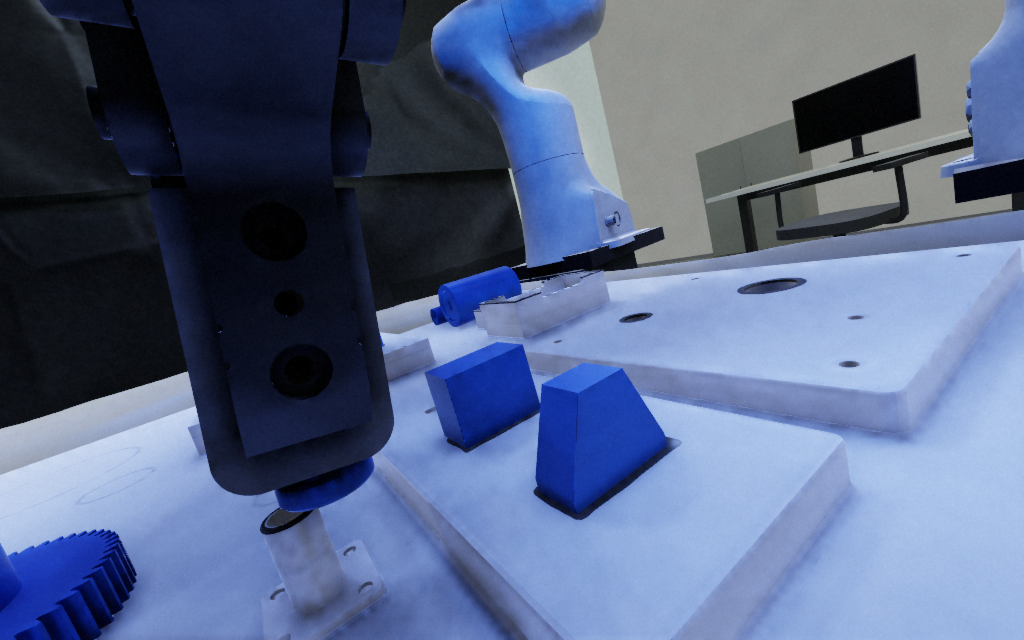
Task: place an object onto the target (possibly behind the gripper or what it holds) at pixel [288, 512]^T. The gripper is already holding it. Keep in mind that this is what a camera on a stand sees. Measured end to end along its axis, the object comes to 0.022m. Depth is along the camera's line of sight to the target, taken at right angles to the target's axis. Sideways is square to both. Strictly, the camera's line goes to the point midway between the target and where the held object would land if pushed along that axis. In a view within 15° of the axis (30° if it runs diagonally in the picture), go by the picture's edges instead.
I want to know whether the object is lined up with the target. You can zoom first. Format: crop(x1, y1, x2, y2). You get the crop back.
crop(220, 380, 460, 620)
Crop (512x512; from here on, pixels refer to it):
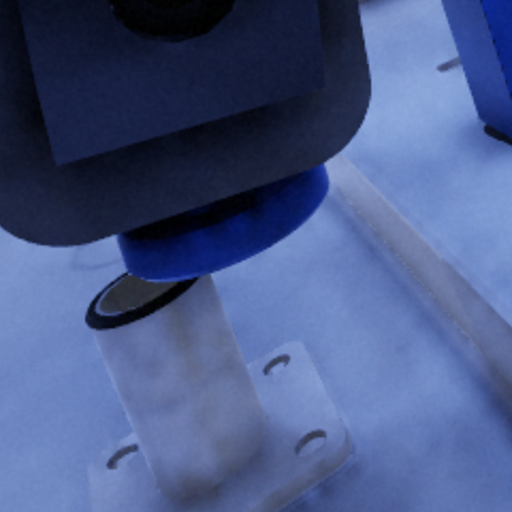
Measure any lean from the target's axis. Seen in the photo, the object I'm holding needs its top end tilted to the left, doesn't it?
Yes
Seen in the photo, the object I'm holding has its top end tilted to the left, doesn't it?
No
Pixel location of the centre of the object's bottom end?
(233, 224)
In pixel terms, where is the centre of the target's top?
(145, 282)
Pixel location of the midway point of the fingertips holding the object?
(167, 48)
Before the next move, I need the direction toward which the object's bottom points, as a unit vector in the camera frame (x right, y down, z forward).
[0.21, 0.97, 0.14]
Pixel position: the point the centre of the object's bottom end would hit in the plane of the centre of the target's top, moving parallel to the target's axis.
(242, 248)
